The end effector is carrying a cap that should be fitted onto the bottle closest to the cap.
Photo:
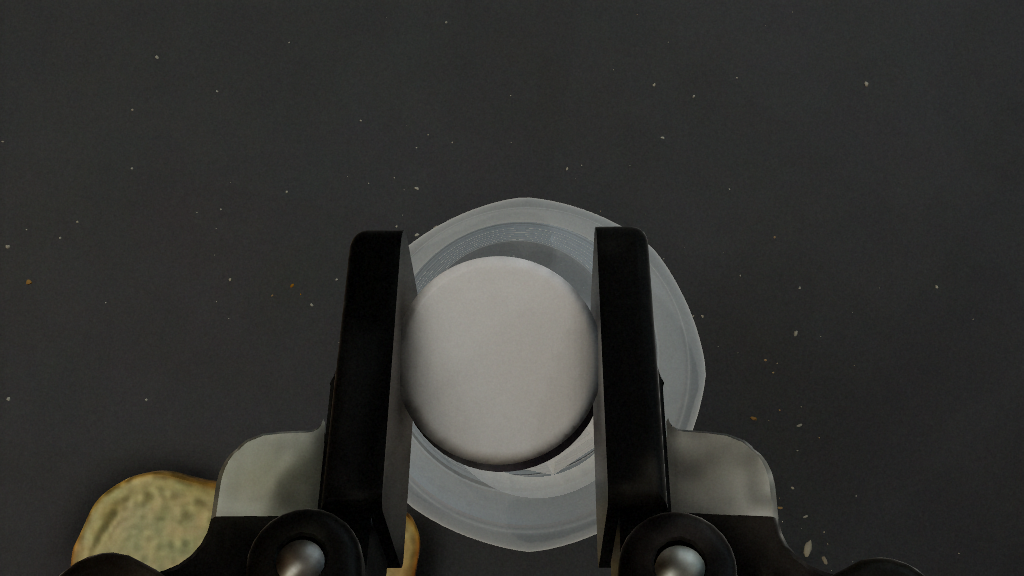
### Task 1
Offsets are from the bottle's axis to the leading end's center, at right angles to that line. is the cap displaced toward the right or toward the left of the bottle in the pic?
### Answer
toward the left

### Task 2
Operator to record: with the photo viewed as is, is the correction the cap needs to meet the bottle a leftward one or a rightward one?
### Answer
Rightward

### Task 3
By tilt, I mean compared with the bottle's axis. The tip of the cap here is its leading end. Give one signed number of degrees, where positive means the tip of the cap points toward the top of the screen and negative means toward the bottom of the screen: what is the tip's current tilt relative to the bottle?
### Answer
-8.1

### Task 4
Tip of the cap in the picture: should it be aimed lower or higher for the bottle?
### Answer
higher

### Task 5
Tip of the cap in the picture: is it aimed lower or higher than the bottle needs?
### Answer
lower

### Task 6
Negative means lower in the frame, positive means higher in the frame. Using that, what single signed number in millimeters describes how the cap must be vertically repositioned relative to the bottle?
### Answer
-4.1 mm

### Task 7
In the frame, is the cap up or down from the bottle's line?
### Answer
It's up from the line in the frame.

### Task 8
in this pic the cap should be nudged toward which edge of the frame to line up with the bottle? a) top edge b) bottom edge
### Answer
b

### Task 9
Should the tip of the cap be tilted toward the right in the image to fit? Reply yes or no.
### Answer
no

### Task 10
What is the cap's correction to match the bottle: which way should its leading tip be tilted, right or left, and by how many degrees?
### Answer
Left, 1.8 degrees

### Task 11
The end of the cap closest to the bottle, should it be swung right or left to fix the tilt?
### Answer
It should be swung left.
